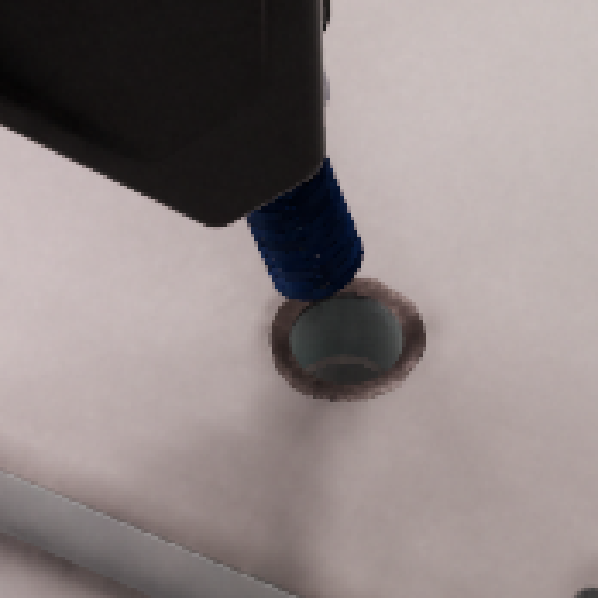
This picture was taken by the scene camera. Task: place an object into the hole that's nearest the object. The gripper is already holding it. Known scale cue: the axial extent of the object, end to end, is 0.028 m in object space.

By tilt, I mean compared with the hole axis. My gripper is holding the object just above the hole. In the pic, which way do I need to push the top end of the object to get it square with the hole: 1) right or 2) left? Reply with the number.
1

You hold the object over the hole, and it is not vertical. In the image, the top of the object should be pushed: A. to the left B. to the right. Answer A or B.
B

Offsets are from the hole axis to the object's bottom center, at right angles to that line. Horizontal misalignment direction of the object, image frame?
left

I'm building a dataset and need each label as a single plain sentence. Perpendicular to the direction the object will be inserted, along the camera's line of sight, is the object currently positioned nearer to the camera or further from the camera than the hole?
It is positioned further from the camera.
